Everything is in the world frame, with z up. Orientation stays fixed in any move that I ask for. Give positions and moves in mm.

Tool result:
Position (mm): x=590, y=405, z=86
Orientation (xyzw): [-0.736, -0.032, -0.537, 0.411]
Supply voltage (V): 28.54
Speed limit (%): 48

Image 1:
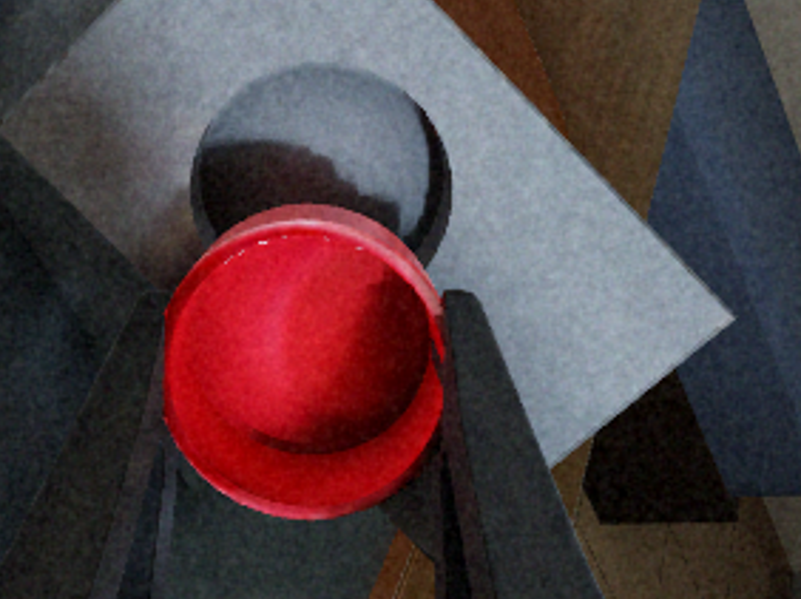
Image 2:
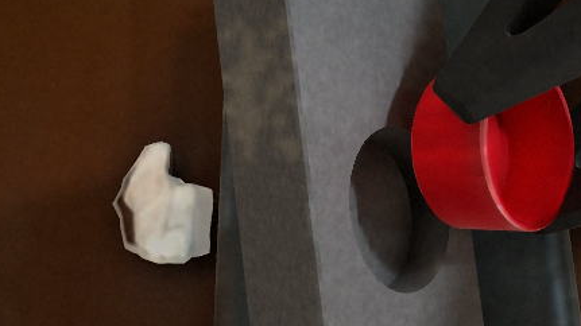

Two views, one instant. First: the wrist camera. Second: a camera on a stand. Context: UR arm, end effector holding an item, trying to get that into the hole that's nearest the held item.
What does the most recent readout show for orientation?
[-0.736, -0.032, -0.537, 0.411]
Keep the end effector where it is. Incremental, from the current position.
x=0, y=0, z=0
